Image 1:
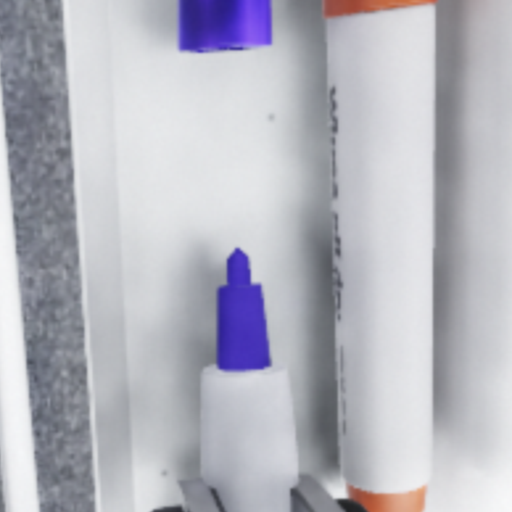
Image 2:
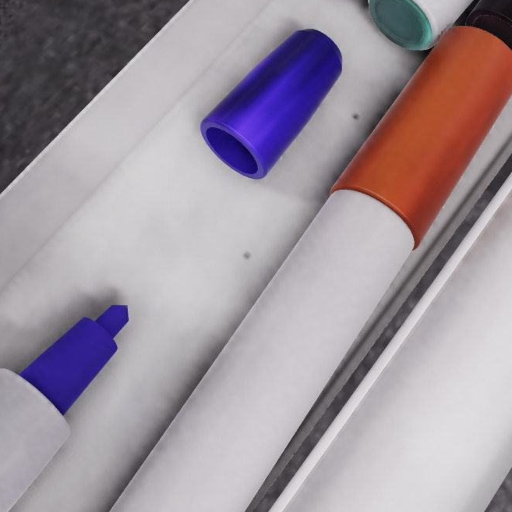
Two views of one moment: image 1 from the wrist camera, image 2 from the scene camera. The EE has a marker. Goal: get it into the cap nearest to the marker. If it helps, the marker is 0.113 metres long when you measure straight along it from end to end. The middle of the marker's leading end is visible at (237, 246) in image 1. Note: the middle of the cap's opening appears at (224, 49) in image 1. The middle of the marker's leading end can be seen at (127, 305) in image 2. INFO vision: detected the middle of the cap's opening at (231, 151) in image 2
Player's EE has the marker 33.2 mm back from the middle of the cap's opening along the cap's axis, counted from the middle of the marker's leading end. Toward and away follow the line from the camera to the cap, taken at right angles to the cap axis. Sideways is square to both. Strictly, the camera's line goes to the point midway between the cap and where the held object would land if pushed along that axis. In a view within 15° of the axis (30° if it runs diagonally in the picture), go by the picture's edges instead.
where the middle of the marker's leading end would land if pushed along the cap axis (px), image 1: (235, 49)
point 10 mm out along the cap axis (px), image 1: (225, 113)
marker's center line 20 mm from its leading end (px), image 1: (243, 356)
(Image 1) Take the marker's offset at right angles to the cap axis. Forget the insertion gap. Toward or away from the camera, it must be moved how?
Toward the camera
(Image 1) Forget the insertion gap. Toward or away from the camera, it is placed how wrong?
Too far away from the camera
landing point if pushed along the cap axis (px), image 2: (245, 168)
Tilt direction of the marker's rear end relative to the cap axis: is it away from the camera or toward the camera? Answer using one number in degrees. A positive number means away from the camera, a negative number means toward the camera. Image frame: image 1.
-8
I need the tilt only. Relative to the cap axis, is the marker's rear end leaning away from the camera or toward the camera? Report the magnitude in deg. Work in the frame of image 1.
8 degrees toward
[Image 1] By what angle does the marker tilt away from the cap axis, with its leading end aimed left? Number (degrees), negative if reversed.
3
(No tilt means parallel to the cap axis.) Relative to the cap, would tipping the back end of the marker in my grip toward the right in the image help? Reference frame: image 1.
No
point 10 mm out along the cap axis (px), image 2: (197, 190)
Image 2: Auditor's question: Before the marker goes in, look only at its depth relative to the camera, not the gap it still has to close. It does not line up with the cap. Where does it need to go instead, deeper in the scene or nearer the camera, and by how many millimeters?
Nearer the camera, 2 mm
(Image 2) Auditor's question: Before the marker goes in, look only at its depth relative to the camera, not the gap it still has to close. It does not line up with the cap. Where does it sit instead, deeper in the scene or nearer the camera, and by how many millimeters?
Deeper in the scene, 2 mm
